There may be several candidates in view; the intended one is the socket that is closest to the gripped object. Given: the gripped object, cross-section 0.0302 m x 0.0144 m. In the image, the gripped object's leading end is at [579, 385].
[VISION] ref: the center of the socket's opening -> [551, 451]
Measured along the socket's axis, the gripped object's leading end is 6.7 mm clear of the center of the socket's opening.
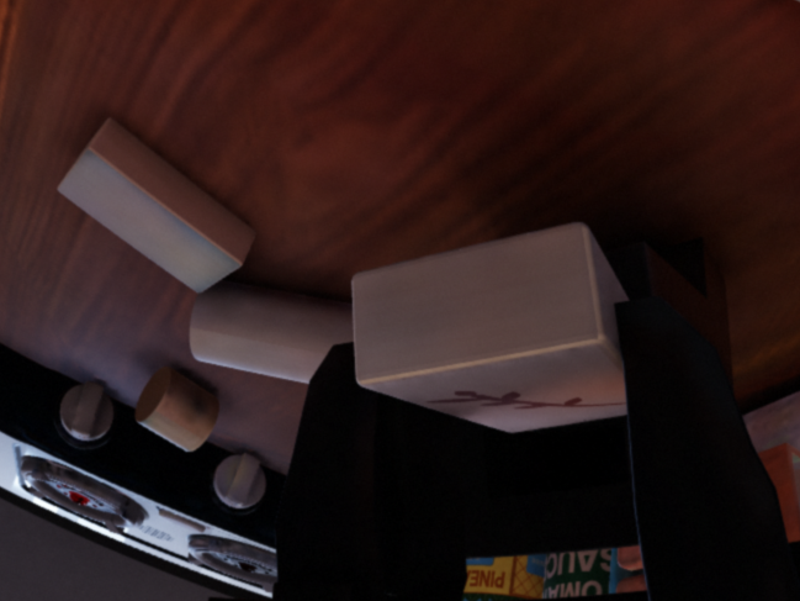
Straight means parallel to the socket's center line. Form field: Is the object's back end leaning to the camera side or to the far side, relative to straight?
The back end leans 13° to the camera side.
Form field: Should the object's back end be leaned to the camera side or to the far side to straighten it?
The back end should be leaned 13° to the far side.
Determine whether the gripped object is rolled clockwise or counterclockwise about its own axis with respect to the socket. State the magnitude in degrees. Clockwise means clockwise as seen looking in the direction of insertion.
Counterclockwise, 1°
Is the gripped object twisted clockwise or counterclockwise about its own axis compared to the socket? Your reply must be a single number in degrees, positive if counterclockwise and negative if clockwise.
1
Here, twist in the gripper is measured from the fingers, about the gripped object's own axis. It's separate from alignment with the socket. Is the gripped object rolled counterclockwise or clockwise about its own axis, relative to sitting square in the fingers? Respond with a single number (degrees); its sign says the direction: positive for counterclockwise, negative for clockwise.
1
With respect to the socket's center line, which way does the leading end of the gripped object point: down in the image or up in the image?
Down
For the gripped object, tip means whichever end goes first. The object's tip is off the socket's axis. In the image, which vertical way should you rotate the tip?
Up
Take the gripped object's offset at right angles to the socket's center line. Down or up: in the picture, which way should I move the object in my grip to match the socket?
down
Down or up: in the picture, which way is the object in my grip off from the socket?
up
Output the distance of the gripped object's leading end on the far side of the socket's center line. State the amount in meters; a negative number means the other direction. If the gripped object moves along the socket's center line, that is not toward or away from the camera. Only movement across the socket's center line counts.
-0.0061
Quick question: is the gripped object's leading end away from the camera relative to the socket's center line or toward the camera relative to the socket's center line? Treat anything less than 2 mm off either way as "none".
Toward
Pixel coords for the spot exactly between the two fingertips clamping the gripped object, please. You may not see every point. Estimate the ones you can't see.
[532, 345]
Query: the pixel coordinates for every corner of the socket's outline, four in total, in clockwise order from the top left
[482, 423], [620, 397], [629, 481], [488, 499]
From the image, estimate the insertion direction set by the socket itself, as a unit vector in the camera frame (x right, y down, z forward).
[0.51, 0.26, 0.82]
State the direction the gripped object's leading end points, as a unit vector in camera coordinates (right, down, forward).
[0.30, 0.27, 0.91]
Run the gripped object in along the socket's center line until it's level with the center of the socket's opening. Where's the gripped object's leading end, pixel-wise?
[593, 390]
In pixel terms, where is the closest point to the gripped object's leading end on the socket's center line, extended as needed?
[535, 448]
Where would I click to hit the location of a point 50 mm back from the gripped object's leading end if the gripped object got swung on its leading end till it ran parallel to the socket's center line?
[415, 330]
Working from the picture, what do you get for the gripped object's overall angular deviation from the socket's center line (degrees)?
13°
